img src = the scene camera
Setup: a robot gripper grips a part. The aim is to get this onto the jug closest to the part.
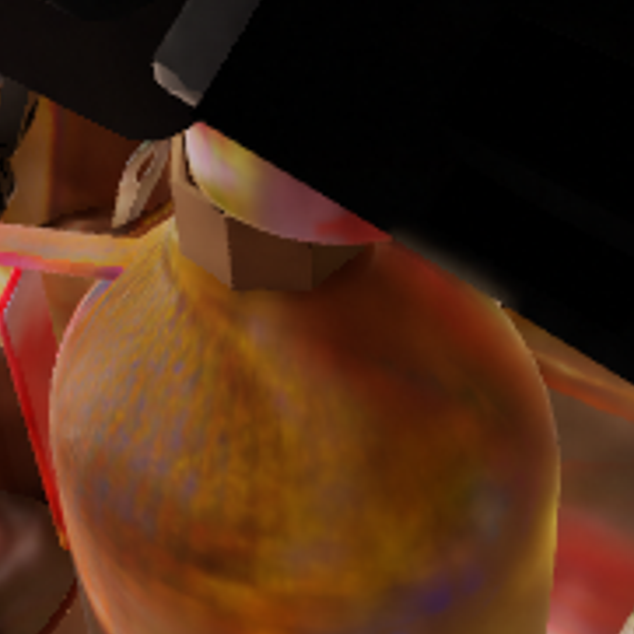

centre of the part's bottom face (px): (327, 153)
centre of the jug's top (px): (263, 151)
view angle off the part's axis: 50°
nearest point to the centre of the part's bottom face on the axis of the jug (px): (258, 84)
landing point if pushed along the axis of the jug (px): (328, 224)
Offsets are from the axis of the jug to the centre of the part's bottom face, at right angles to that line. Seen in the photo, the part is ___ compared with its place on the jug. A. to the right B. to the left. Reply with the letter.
A
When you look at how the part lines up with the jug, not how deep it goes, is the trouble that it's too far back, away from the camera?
No
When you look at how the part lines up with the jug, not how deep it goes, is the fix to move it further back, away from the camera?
Yes
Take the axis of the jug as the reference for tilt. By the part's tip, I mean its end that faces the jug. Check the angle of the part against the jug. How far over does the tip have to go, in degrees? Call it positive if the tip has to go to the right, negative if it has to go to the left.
+2°
